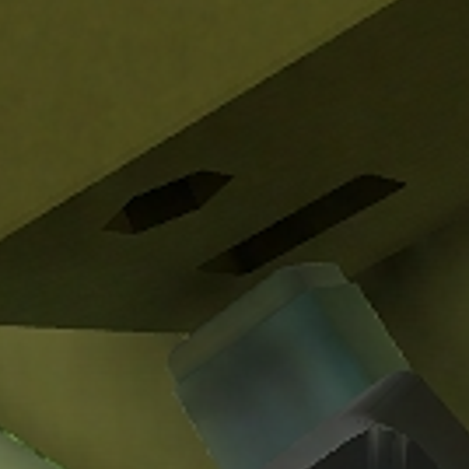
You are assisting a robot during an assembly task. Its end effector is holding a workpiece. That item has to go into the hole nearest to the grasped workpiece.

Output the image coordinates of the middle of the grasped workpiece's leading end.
(246, 306)
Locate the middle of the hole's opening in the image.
(301, 226)
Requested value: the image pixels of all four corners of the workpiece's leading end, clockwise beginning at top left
(156, 358), (287, 260), (335, 255), (208, 349)
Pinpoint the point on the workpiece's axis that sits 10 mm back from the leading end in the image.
(307, 408)
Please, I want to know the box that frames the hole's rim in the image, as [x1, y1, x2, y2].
[191, 172, 409, 276]
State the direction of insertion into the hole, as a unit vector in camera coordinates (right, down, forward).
[-0.37, -0.87, 0.32]
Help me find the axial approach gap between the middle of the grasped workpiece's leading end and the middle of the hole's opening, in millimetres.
3.4
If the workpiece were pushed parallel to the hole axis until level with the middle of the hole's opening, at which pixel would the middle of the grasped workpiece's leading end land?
(230, 271)
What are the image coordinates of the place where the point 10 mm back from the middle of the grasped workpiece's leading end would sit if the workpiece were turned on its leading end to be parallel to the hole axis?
(294, 414)
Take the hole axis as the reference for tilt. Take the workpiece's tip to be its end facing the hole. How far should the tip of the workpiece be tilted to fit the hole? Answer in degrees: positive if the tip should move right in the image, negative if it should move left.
+7.0°
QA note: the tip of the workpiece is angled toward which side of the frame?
Left
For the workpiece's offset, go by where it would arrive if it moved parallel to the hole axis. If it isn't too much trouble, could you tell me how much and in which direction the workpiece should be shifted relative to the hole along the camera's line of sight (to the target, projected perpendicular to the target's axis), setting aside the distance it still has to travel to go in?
4.2 mm toward the camera
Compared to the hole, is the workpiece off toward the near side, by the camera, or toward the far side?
Toward the far side, 4.2 mm.
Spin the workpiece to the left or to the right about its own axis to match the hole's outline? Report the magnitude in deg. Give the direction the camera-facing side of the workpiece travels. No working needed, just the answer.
5.9° right
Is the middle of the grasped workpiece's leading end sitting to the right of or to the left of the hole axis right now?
left
